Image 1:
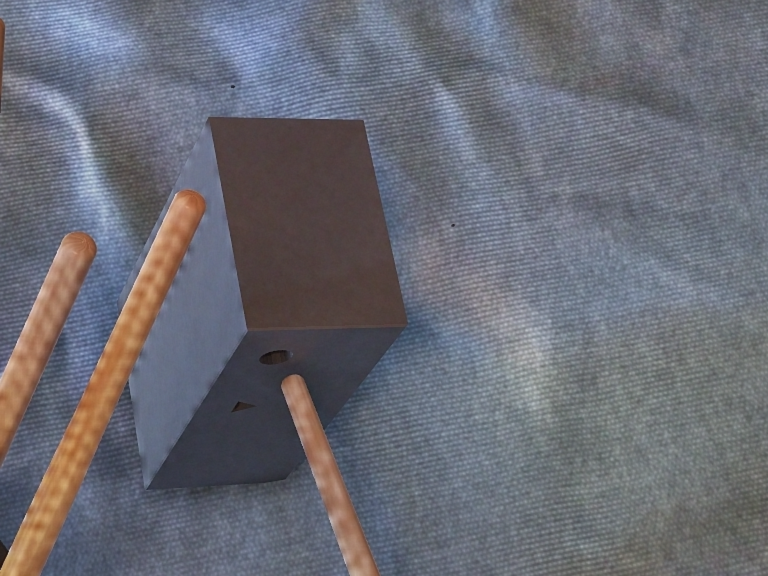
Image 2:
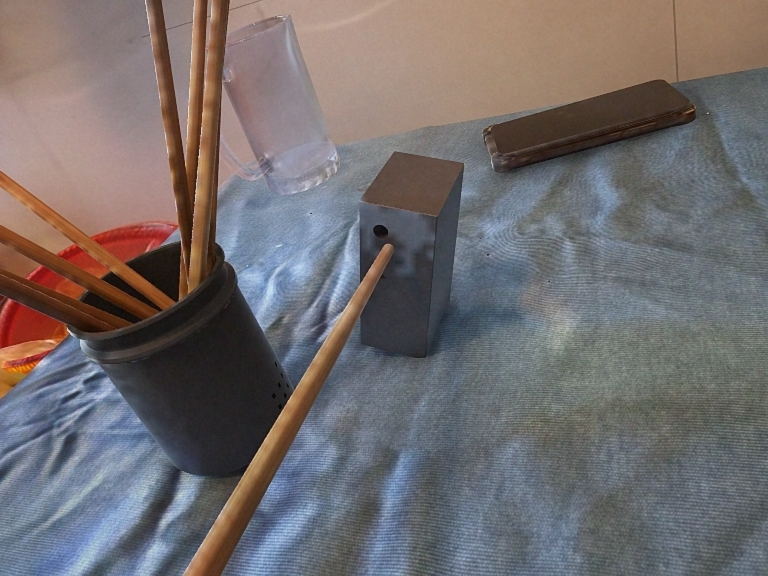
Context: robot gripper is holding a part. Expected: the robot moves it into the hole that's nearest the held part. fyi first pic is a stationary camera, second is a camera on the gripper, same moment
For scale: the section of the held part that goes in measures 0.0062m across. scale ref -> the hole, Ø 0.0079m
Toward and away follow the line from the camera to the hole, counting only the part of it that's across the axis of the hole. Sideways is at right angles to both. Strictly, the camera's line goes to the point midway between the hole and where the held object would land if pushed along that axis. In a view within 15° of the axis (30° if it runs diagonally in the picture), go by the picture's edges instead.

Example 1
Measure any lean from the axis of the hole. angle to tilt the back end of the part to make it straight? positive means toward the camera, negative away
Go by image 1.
-8.8°
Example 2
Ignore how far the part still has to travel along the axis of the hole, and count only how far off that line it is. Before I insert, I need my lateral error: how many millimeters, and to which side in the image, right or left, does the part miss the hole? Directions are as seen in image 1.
3 mm, right
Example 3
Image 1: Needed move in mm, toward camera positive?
9 mm
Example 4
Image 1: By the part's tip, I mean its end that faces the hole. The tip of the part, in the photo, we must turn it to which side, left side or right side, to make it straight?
right
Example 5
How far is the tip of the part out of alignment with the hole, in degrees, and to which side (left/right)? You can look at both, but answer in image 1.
8.6 degrees, left
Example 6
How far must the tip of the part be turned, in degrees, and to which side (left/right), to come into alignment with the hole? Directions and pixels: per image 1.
8.6 degrees, right
